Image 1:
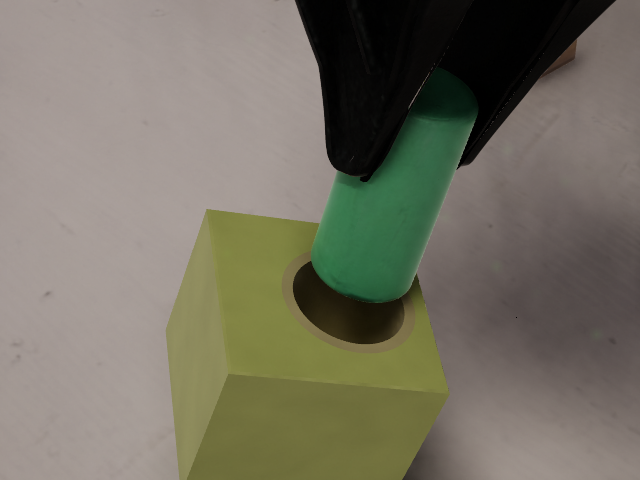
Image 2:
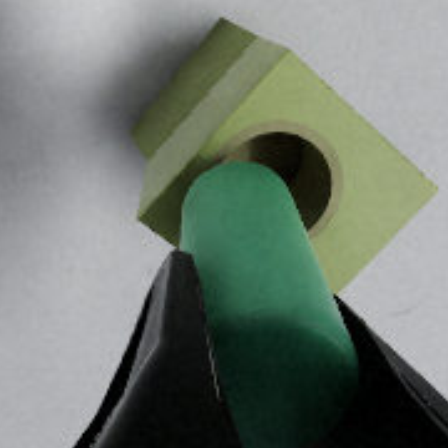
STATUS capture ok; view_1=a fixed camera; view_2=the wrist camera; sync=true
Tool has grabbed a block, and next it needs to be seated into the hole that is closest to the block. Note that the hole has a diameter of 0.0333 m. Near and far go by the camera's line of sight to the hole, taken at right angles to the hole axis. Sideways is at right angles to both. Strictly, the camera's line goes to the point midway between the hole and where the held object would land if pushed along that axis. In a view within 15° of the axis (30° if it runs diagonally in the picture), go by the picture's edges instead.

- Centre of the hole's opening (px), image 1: (349, 299)
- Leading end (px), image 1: (360, 269)
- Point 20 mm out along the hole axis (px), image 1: (372, 248)
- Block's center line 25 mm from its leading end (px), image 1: (384, 200)
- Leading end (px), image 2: (237, 210)
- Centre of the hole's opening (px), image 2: (274, 189)
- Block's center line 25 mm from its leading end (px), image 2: (246, 261)
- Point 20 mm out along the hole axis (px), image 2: (289, 219)
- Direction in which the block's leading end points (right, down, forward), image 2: [-0.08, -0.32, 0.94]
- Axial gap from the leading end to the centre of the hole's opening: 1.8 mm
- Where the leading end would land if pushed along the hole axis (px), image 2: (236, 207)
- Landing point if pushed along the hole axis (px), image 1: (358, 273)
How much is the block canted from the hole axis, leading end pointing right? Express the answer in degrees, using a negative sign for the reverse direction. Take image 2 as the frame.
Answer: 3.2
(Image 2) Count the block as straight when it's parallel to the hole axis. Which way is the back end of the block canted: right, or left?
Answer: It's canted left.
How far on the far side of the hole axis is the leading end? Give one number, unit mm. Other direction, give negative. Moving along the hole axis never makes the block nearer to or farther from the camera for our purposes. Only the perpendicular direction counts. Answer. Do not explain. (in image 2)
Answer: 0.8
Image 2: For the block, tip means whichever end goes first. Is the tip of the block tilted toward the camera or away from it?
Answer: toward
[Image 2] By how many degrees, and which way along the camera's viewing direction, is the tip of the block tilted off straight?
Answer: 3.9° toward the camera
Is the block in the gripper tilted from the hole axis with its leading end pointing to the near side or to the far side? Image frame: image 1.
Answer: Near side
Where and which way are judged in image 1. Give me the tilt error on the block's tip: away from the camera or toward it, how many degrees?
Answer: Toward the camera, 3.3°
